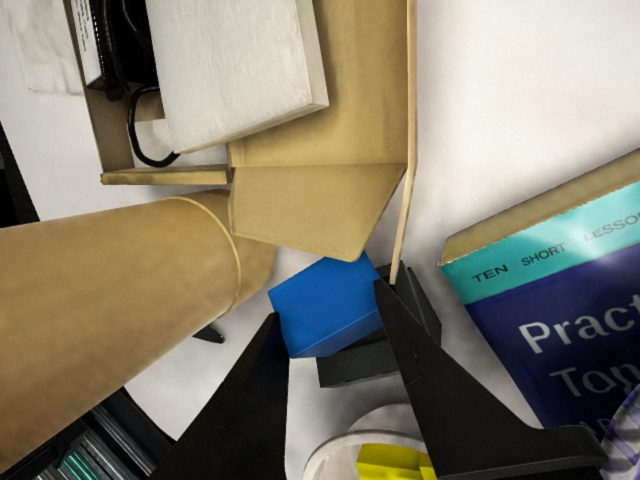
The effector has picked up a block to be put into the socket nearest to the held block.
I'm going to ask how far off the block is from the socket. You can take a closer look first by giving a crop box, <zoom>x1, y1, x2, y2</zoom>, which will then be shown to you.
<zoom>240, 220, 420, 400</zoom>
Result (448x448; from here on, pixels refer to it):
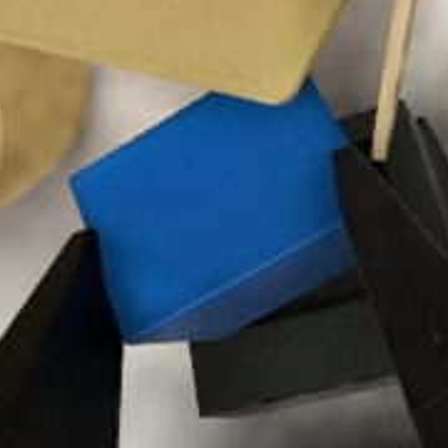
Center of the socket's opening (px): [307, 232]
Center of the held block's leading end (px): [262, 221]
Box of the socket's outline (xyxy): [212, 136, 420, 330]
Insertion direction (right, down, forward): [0.41, 0.40, 0.82]
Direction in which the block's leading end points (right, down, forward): [0.38, 0.39, 0.84]
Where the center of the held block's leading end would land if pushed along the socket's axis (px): [298, 243]

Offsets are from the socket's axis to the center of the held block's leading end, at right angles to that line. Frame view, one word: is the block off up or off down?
down

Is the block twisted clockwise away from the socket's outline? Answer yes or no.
No

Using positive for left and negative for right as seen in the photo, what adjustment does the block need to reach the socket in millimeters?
-2.4 mm

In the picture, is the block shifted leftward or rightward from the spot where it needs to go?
It's shifted leftward.

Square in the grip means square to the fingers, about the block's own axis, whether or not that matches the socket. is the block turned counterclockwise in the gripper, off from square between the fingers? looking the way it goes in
yes

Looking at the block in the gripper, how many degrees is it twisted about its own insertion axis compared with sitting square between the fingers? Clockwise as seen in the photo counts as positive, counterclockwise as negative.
-12.7°
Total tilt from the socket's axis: 2.1 deg
